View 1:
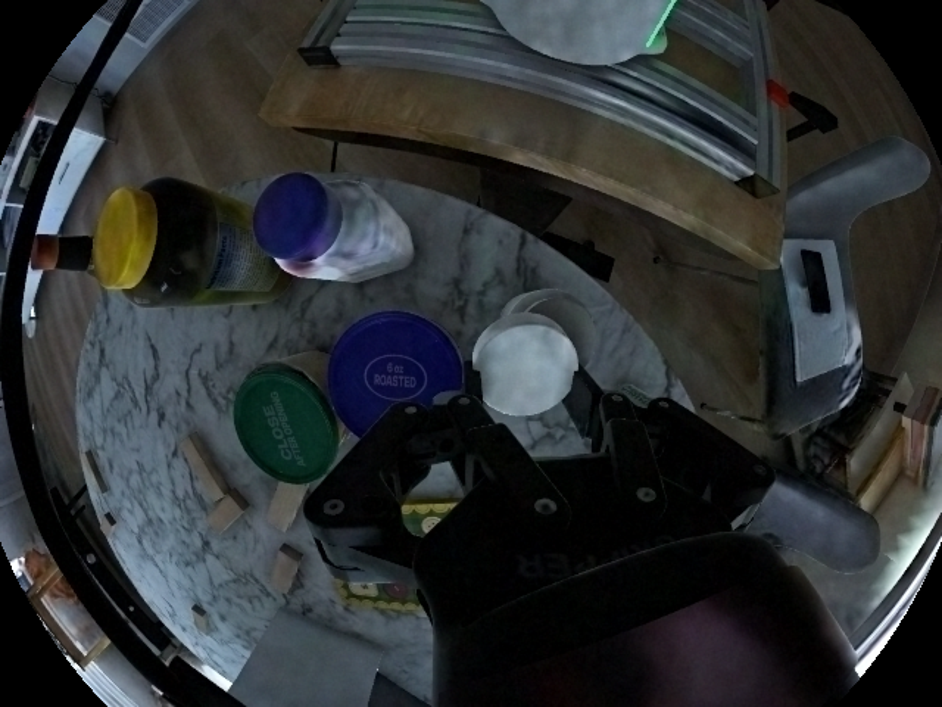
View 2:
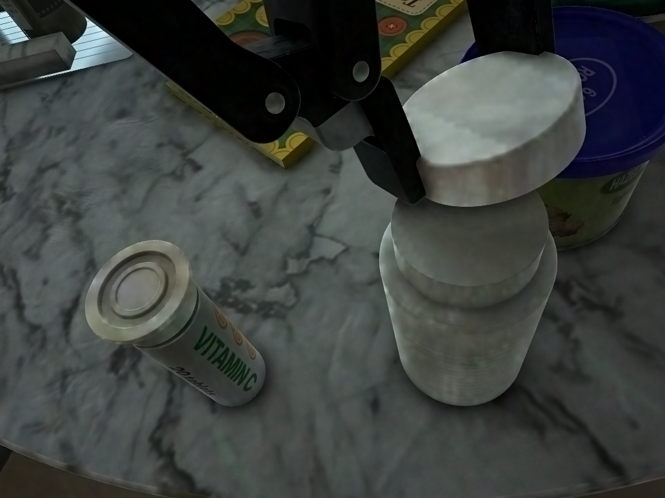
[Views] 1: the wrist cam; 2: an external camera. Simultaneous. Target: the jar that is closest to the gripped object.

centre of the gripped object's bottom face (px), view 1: (522, 359)
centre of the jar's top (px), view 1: (557, 339)
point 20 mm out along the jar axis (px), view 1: (567, 343)
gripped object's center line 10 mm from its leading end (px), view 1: (526, 369)
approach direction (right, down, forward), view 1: [0.03, -0.14, 0.99]
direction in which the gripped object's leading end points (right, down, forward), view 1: [-0.03, -0.43, 0.90]
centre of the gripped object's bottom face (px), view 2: (489, 144)
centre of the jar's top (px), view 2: (466, 219)
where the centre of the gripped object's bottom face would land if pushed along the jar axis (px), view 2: (487, 163)
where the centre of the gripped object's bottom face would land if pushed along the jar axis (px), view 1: (520, 356)
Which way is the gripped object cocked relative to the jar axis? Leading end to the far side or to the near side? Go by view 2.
near side
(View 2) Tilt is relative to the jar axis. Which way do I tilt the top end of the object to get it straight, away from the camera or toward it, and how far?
Toward the camera, 8 degrees
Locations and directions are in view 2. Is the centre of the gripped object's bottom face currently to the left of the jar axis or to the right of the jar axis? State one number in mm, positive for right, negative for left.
4.3
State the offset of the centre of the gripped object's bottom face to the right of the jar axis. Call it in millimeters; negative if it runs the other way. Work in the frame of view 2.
4.3
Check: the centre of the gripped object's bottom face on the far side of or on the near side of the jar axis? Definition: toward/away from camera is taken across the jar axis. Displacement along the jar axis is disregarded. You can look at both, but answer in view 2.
far side
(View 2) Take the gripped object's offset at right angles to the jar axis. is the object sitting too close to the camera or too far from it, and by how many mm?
too far from the camera, 20.1 mm
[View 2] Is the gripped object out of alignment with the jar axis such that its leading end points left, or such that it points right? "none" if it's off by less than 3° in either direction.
right
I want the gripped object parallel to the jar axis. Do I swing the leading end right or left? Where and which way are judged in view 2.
left
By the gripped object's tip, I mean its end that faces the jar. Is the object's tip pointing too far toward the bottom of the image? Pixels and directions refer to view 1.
No
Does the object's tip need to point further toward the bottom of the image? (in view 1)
Yes
